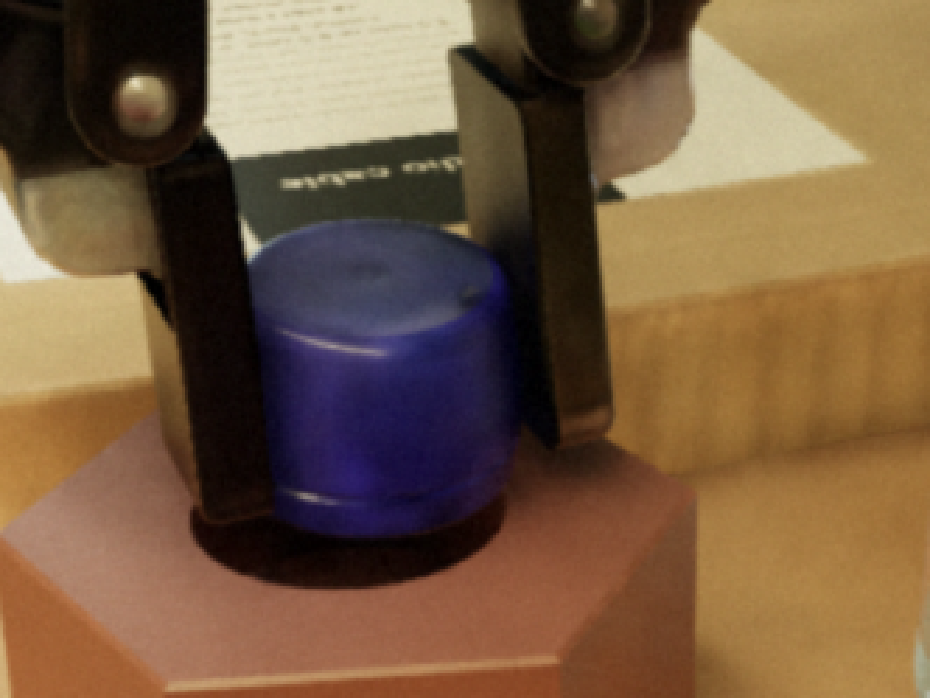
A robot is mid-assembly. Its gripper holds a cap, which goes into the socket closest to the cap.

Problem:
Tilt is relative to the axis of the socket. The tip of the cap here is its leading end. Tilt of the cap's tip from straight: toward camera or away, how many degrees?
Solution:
Away, 5°
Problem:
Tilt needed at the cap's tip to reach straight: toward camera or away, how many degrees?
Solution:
Toward, 5°
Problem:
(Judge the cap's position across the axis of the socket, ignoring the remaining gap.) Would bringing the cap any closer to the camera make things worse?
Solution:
No
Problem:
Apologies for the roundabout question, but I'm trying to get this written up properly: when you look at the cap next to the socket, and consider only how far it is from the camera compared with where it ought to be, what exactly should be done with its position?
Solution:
Move it closer to the camera
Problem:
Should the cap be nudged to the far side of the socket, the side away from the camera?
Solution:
No
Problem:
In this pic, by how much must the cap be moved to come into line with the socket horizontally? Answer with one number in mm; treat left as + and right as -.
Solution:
+2.8 mm
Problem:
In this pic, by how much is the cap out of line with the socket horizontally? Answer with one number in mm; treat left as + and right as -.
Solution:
-2.8 mm
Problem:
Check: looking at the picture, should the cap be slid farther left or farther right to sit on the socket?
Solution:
Farther left
